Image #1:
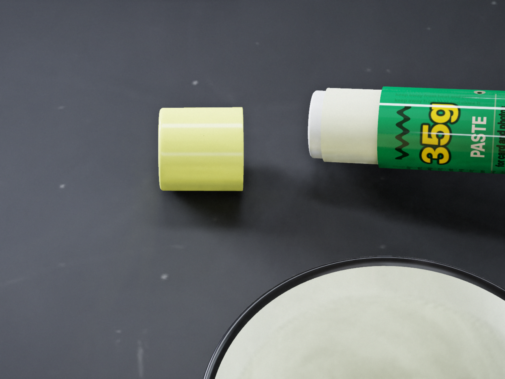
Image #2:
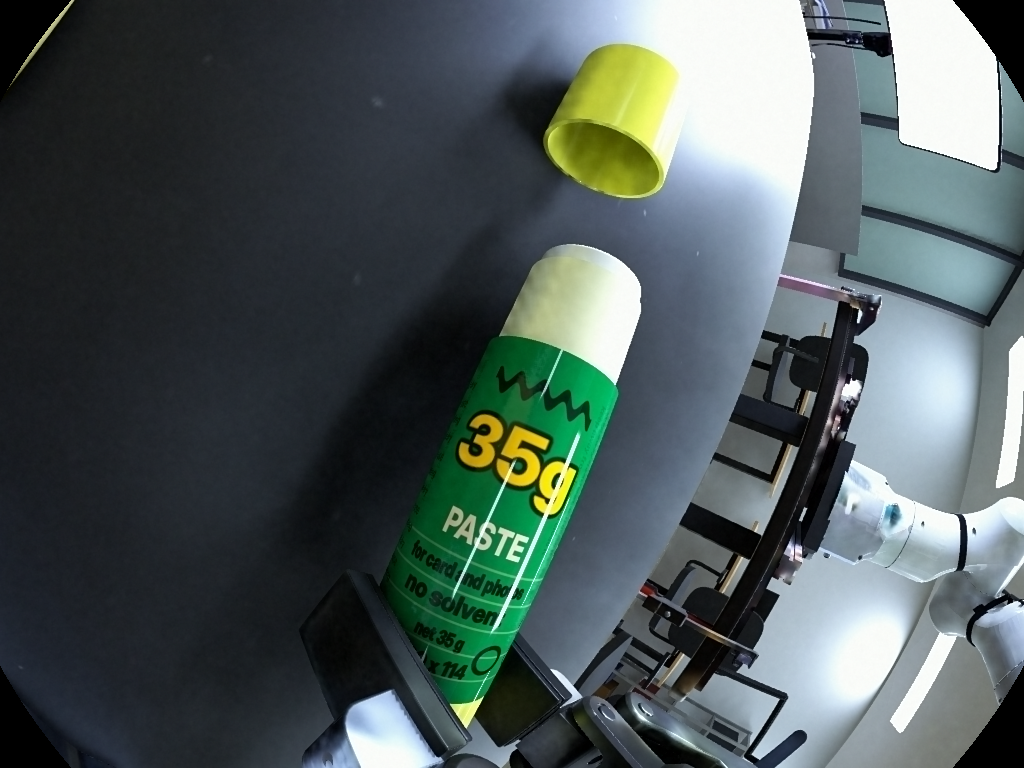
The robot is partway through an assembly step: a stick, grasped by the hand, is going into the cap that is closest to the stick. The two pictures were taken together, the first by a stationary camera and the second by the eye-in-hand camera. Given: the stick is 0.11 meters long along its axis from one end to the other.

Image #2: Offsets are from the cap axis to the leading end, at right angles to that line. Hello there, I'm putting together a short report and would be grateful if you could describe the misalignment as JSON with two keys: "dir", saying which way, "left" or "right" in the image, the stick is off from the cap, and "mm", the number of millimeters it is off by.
{"dir": "right", "mm": 8}
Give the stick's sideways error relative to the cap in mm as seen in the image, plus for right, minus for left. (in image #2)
+8 mm
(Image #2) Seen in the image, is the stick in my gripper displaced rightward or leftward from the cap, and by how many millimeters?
Rightward, 8 mm
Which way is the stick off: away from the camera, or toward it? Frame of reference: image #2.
away
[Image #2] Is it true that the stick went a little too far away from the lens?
Yes
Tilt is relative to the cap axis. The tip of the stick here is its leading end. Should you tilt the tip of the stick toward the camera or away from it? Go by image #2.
toward
